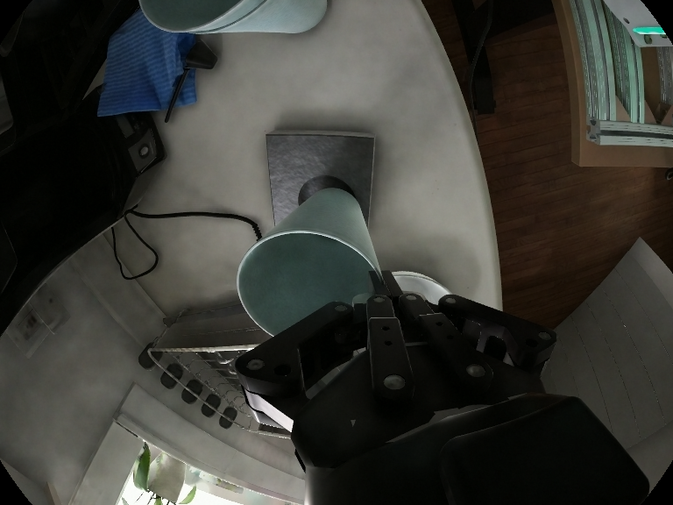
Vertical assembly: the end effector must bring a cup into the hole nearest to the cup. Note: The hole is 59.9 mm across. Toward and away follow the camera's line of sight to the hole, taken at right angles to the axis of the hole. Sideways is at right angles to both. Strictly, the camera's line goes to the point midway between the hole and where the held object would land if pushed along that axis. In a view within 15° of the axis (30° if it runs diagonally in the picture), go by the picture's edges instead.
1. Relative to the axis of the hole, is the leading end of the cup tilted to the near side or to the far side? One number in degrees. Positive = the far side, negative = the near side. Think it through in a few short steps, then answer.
Leading end at [333, 214]
50 mm back along its center line: [326, 237]
If it were straight, that would be at [320, 242]
The difference has a component of 6.2 px to the near side
At about 0.99 px/mm, that's 6.2 / 0.99 = 6.3 mm
Its tail end leans asin(6.3 / 50) = 7° that way, so its leading end points to the far side
Final answer: 7
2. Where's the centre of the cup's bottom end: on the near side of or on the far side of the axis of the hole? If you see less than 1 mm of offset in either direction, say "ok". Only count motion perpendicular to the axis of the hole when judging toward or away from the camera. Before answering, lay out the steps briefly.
Leading end at [333, 214], hole at [326, 203]
Gap along the axis ≈ 5.0 mm
Pushed straight in, it lands at [334, 212]
Its miss has a component of 4.4 px to the far side
Scale that way ≈ 0.88 px/mm
Offset = 4.4 / 0.88 = 5.0 mm
Final answer: Far side
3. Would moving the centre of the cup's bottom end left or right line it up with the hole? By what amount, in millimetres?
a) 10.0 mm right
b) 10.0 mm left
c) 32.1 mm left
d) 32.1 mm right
b
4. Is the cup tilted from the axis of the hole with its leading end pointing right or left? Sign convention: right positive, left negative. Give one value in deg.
-3
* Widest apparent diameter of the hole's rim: 60 px
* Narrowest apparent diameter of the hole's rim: 53 px
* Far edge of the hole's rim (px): [316, 226]
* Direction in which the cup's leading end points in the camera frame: [0.10, -0.50, 0.86]
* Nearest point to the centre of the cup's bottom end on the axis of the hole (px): [325, 206]
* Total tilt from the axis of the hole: 8°
